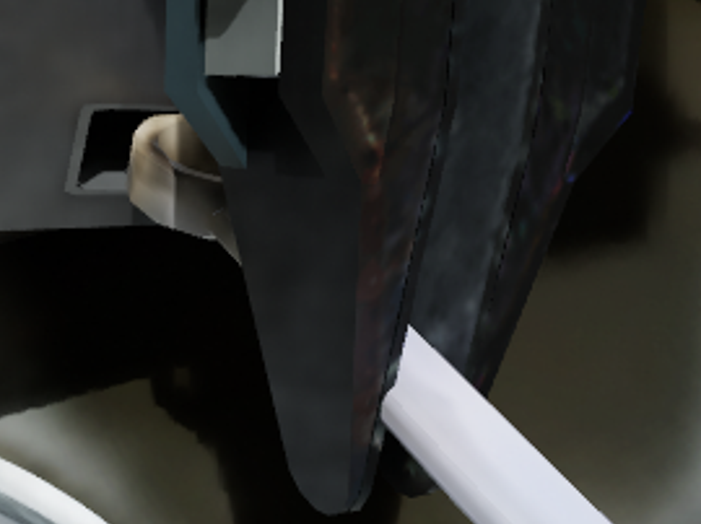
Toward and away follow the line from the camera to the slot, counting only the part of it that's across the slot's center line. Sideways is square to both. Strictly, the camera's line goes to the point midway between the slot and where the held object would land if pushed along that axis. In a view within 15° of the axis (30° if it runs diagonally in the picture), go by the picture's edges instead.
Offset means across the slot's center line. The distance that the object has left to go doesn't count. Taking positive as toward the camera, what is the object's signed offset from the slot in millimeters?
+1 mm

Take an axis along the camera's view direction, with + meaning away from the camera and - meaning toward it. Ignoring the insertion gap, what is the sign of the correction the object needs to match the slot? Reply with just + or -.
+

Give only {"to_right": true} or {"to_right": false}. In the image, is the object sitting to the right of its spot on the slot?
{"to_right": true}

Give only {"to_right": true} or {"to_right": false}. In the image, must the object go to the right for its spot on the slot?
{"to_right": false}

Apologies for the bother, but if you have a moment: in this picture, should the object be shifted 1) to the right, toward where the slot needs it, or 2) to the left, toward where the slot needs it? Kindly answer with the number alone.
2

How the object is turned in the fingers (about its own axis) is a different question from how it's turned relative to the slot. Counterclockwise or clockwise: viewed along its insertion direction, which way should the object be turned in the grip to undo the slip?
It should be turned clockwise in the grip.

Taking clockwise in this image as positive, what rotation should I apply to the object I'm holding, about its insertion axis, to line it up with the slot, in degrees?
+3°
